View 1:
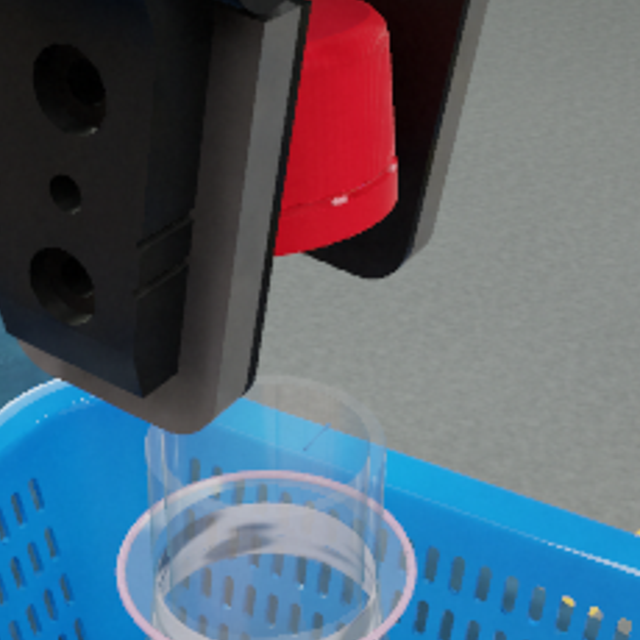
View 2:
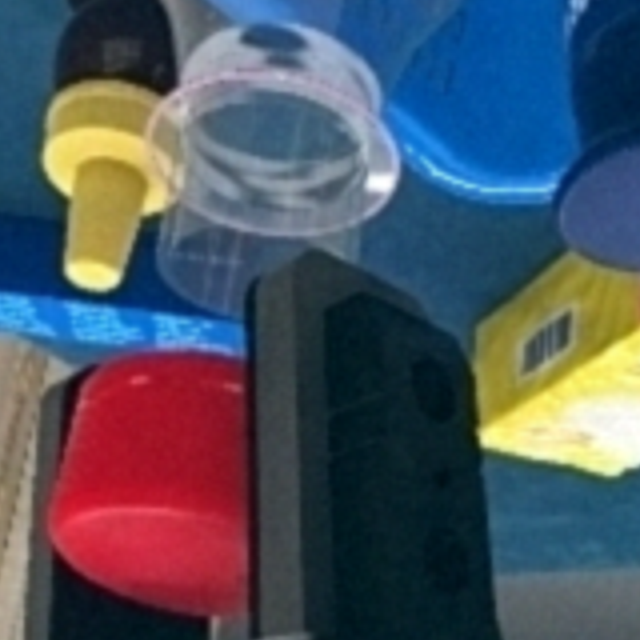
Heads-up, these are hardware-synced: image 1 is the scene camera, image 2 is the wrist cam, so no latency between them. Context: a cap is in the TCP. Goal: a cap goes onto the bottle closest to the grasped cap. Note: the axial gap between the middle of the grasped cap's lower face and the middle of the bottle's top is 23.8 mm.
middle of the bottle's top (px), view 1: [265, 441]
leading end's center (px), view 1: [236, 203]
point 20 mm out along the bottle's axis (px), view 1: [264, 269]
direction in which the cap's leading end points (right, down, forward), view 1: [0.06, 0.85, 0.52]
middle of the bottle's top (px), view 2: [255, 274]
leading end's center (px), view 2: [216, 429]
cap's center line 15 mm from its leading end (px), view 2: [190, 552]
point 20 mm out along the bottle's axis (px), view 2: [234, 422]
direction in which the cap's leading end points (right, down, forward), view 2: [0.16, -0.87, 0.47]
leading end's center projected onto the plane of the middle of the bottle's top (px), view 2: [244, 245]
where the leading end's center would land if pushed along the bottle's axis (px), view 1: [241, 408]

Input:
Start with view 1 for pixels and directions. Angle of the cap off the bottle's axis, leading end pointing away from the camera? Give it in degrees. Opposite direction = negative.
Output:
-8

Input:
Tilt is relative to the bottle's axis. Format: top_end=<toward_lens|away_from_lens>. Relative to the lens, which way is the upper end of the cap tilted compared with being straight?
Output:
top_end=away_from_lens

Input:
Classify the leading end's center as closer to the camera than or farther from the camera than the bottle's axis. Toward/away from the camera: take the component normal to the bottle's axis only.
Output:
farther

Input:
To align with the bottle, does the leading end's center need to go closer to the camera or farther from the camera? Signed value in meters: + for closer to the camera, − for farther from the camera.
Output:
+0.0060

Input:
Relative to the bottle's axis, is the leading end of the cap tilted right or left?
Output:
right

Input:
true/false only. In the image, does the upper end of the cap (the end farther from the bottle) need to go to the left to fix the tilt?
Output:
false

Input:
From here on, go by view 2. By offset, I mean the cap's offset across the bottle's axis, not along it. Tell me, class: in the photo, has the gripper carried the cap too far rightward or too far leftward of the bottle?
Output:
It has carried it too far leftward.

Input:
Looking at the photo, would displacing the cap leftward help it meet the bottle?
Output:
No

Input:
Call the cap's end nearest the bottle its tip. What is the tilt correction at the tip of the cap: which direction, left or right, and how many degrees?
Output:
Left, 3°

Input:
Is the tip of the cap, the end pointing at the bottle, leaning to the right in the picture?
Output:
Yes
